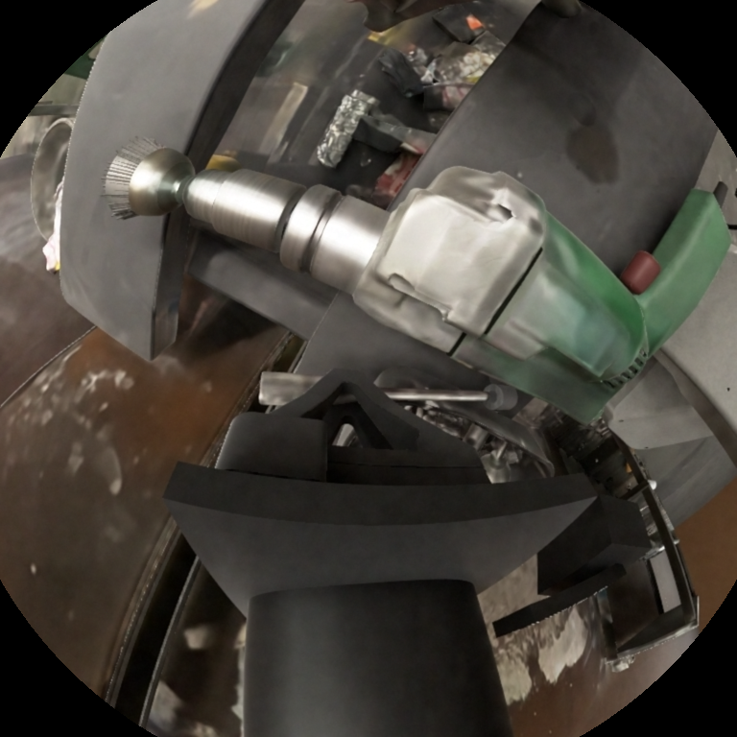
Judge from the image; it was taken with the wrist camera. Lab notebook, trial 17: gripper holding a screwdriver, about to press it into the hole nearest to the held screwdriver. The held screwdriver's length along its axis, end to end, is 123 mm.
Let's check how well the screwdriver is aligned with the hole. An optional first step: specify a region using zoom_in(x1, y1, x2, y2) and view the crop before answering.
zoom_in(420, 370, 520, 470)
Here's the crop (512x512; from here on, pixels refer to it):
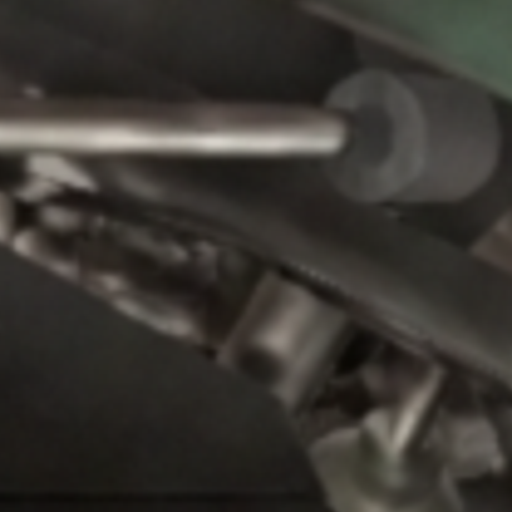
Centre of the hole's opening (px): (368, 136)
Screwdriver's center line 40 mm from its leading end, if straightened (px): (129, 120)
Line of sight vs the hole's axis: 30°
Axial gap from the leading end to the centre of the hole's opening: 4 mm
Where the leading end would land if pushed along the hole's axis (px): (366, 132)
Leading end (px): (348, 131)
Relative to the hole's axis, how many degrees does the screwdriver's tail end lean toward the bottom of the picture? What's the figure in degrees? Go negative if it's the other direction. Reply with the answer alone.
1
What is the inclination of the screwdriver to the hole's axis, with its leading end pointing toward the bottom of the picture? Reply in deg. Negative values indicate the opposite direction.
-1
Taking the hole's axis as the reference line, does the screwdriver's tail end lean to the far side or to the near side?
Far side
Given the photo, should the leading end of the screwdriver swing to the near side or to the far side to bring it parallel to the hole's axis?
Far side
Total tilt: 20°
